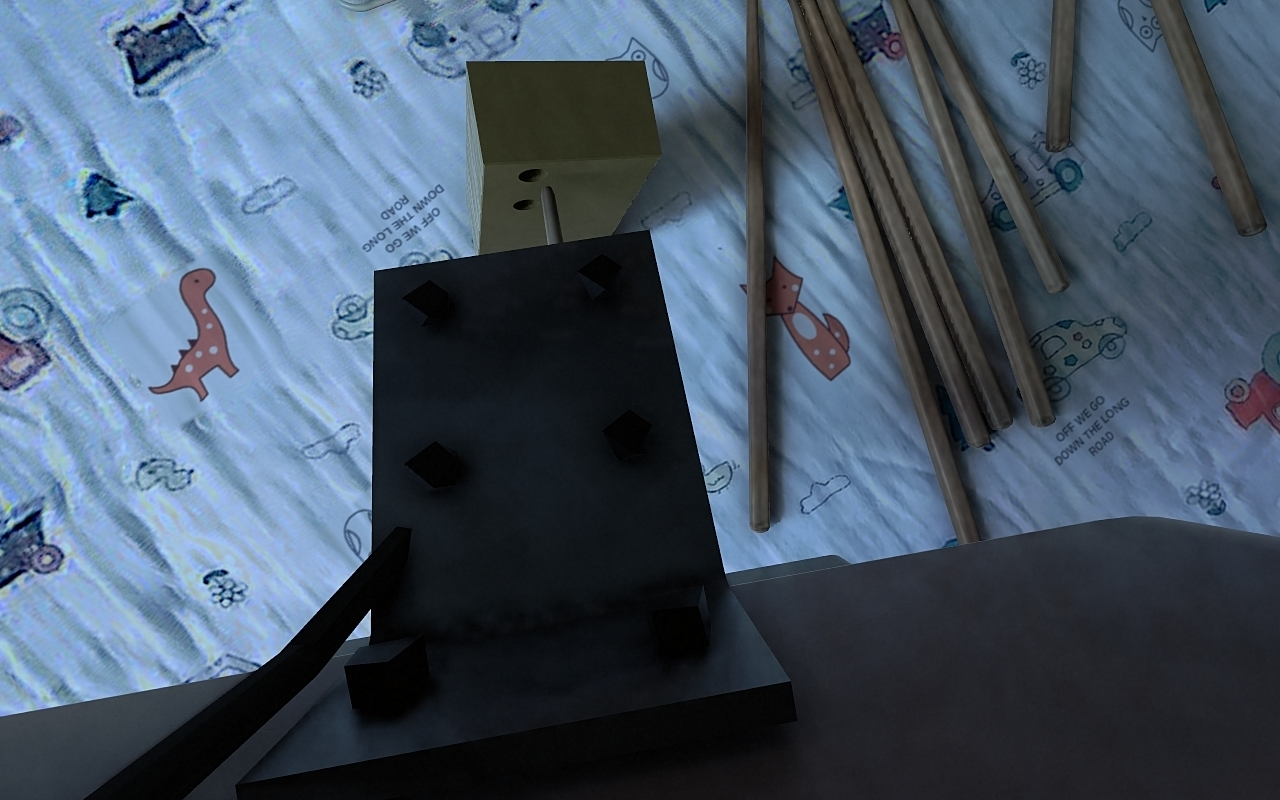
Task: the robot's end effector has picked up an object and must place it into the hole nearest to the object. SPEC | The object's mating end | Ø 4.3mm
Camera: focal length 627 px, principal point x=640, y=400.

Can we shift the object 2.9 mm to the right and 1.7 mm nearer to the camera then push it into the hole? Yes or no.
No. That move goes the wrong way. Tilt the object's back end 7 degrees further from the camera, pivoting on its leading end. Move the object 2.9 mm to the left and 1.7 mm nearer to the camera. Then push it straight in.

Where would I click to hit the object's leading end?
x=546, y=188

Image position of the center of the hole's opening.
x=533, y=175

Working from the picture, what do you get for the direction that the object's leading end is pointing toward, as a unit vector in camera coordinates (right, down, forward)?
[-0.17, -0.97, 0.18]

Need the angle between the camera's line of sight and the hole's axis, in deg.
66 degrees

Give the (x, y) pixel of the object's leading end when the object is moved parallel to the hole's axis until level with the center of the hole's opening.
x=544, y=176
